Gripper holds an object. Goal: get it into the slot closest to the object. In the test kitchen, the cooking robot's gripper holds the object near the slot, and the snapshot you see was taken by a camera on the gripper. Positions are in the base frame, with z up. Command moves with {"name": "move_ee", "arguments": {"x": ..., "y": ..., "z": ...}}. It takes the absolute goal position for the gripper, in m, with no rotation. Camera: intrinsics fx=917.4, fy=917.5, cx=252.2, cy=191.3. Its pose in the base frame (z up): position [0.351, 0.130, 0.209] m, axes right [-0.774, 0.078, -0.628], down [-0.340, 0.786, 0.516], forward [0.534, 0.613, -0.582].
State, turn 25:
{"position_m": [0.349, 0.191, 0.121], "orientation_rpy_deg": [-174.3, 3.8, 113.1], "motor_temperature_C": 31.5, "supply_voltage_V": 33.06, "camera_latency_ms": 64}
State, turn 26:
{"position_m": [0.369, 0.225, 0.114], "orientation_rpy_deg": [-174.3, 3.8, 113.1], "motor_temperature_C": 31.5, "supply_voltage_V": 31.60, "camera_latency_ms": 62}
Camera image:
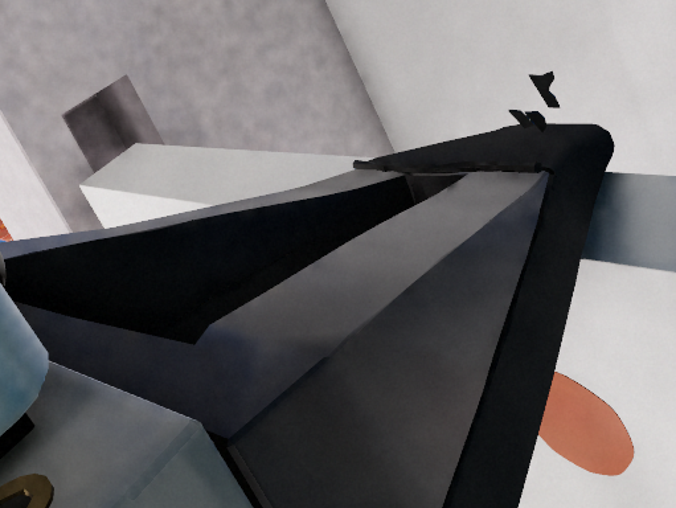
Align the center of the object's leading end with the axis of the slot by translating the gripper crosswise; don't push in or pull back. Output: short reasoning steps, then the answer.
Now at [0.369, 0.225, 0.114]
Move by [0.005, -0.009, -0.010]
x: 0.369 + 0.005 = 0.374
y: 0.225 - 0.009 = 0.216
z: 0.114 - 0.010 = 0.104
Answer: {"name": "move_ee", "arguments": {"x": 0.374, "y": 0.216, "z": 0.104}}
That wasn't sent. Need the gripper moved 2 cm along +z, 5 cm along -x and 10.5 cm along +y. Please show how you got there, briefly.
Now at [0.369, 0.225, 0.114]
Move by [-0.050, 0.105, 0.020]
x: 0.369 - 0.050 = 0.319
y: 0.225 + 0.105 = 0.330
z: 0.114 + 0.020 = 0.134
Answer: {"name": "move_ee", "arguments": {"x": 0.319, "y": 0.330, "z": 0.134}}
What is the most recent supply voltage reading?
31.60 V
